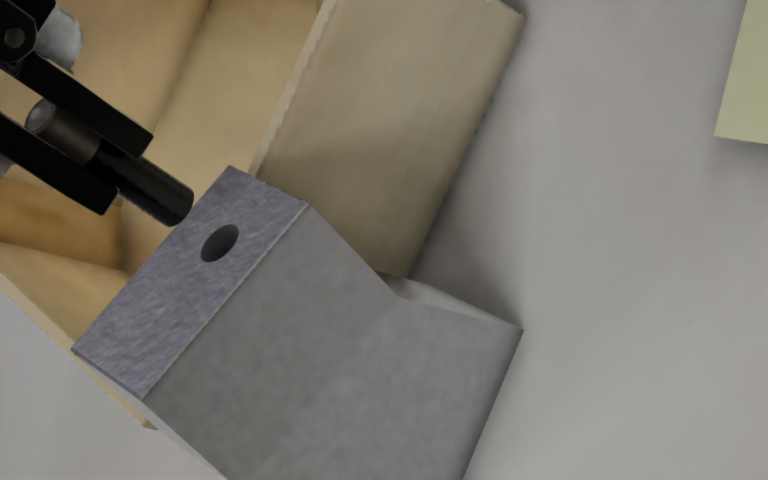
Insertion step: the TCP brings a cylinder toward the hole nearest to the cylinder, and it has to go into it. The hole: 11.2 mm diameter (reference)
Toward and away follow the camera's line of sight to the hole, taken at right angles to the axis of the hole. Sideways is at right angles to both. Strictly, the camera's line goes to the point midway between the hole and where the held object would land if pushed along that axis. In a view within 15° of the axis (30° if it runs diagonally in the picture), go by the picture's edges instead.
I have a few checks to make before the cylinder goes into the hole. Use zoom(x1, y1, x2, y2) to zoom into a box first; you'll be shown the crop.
zoom(20, 70, 270, 320)
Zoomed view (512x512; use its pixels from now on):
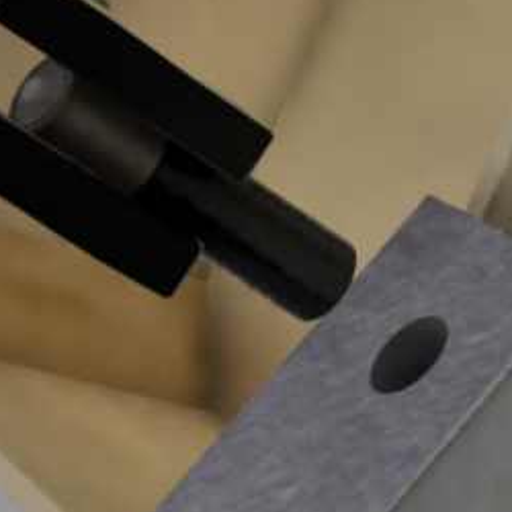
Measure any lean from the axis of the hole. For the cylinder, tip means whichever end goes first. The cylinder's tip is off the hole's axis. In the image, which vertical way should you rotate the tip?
Down
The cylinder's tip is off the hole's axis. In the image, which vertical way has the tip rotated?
Up
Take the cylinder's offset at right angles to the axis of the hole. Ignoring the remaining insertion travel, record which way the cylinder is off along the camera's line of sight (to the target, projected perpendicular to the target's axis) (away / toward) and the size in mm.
Away, 3.2 mm
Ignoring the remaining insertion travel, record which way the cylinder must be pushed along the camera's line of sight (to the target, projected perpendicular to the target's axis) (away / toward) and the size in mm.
Toward, 3.2 mm
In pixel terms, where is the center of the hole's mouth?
(408, 354)
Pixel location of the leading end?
(324, 281)
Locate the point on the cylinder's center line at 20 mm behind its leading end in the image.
(197, 197)
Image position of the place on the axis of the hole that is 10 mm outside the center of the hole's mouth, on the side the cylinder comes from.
(354, 301)
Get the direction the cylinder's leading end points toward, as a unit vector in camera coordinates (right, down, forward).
[0.66, 0.46, 0.60]
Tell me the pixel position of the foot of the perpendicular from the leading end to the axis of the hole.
(339, 285)
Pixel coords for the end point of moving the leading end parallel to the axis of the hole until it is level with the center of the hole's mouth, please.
(394, 350)
